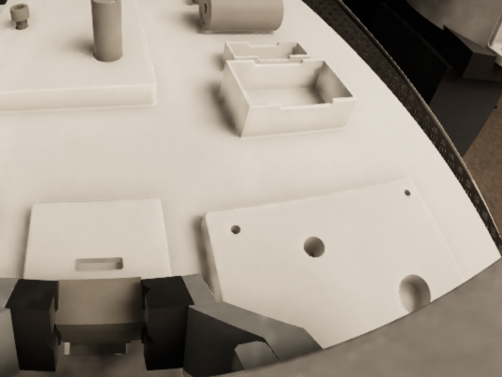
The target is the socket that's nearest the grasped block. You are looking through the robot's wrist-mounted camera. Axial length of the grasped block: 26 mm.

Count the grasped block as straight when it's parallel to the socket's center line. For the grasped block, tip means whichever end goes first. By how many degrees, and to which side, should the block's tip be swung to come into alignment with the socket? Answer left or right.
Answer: 2 degrees, right
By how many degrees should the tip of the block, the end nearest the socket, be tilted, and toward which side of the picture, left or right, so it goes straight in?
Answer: 2° to the right
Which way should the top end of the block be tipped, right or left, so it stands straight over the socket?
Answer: It should be tipped left.
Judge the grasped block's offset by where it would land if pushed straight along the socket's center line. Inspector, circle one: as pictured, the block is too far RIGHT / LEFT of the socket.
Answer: Right
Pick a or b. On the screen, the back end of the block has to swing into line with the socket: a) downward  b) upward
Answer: a
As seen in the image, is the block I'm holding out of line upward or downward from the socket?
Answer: upward
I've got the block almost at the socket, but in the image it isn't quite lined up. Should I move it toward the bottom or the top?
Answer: bottom
